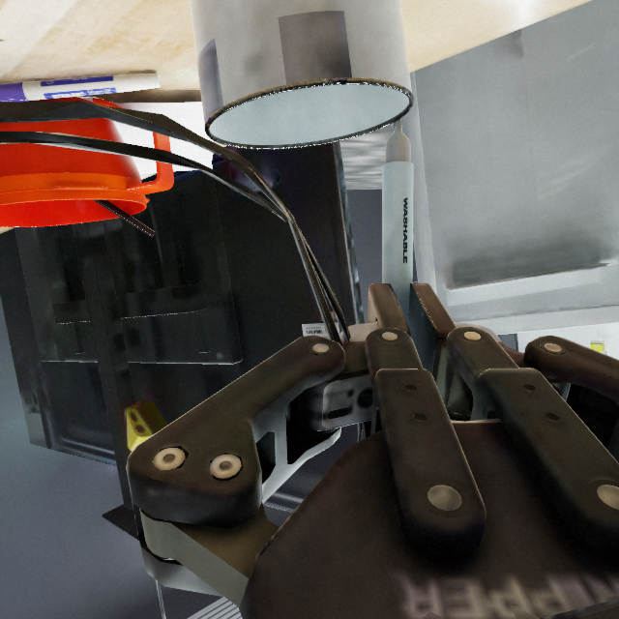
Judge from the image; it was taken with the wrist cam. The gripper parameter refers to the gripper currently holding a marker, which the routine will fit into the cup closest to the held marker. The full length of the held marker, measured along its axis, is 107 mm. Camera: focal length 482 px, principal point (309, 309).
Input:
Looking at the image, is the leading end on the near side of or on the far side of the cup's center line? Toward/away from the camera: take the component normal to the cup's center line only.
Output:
Near side
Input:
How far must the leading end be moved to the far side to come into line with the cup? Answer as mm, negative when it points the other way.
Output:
+2.3
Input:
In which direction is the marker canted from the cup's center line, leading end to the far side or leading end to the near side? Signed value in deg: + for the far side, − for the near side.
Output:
+4.5
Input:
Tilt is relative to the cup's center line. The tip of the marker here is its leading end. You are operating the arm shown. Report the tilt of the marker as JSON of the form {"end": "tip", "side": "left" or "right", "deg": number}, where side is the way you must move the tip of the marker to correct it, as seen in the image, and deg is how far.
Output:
{"end": "tip", "side": "left", "deg": 6.7}
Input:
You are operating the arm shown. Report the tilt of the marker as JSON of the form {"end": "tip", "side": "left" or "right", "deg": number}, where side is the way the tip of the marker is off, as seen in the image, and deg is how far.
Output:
{"end": "tip", "side": "right", "deg": 6.7}
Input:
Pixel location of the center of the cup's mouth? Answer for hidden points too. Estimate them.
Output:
(309, 122)
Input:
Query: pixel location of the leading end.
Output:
(398, 121)
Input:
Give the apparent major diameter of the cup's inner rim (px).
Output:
201 px
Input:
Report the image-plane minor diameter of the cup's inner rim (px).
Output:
58 px
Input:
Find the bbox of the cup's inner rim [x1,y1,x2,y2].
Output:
[210, 83, 409, 148]
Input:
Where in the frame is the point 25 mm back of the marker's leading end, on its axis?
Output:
(397, 195)
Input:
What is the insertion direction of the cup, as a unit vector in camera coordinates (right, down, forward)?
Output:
[-0.12, -0.99, -0.10]
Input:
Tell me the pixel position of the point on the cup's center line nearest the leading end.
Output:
(310, 137)
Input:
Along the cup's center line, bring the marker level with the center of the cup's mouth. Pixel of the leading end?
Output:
(396, 106)
